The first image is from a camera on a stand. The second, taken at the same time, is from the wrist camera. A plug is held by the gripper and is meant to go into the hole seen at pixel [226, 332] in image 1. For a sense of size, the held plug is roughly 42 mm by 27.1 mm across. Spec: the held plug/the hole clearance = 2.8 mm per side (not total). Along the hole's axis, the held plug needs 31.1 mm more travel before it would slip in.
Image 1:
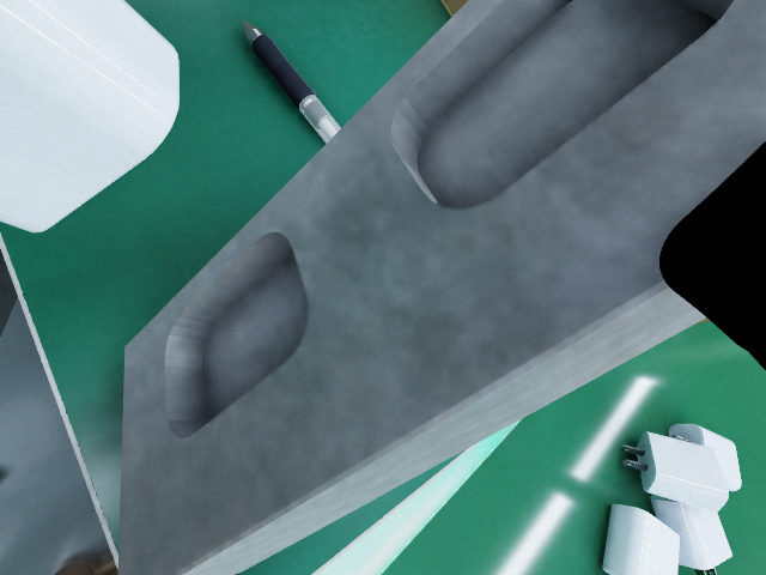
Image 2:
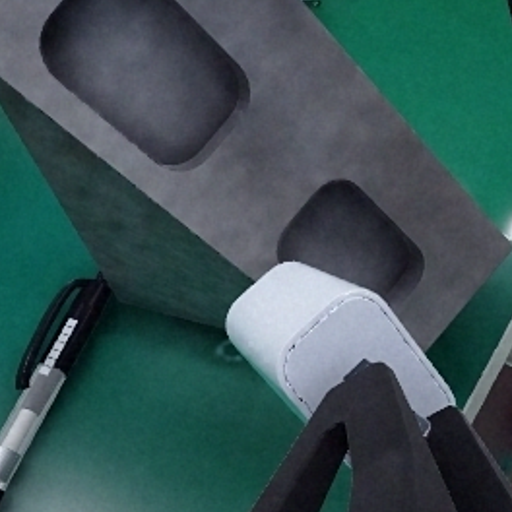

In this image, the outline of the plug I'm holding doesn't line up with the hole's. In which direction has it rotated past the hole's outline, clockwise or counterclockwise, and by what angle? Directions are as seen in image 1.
Clockwise, 11°.
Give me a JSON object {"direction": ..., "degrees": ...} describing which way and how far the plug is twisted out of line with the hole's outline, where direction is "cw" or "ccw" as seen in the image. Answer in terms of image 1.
{"direction": "cw", "degrees": 11}
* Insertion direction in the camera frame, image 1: [0.56, 0.30, 0.77]
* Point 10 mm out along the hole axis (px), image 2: (368, 268)
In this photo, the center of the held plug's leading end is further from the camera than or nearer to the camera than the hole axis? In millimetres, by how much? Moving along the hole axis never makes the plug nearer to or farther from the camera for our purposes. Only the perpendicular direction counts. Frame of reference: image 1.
13 mm further
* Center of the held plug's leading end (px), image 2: (304, 344)
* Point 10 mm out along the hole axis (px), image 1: (182, 322)
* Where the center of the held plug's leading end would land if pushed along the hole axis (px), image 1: (243, 216)
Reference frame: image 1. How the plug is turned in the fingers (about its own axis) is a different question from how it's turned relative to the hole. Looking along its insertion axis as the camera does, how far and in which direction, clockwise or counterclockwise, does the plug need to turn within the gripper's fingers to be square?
It needs to turn 10° counterclockwise in the fingers.
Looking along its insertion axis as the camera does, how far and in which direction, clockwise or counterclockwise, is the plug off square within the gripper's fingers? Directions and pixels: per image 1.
It's 10° clockwise off square in the fingers.
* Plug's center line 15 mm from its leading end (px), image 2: (324, 358)
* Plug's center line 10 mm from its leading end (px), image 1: (38, 104)
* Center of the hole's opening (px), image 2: (354, 259)
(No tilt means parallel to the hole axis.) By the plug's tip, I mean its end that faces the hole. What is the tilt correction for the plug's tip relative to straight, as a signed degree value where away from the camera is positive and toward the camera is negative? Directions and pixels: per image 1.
-9°
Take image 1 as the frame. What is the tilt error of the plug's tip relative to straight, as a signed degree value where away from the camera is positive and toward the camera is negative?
+9°
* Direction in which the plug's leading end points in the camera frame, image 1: [0.43, 0.30, 0.85]
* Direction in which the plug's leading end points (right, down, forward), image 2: [-0.40, -0.22, 0.89]
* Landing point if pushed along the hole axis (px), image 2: (266, 304)
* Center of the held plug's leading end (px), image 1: (103, 142)
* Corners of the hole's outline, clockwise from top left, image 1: (163, 331), (281, 215), (319, 335), (167, 454)
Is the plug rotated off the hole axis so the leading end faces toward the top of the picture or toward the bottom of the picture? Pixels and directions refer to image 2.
Down
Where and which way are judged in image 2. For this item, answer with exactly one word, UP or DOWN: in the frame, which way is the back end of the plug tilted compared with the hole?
UP
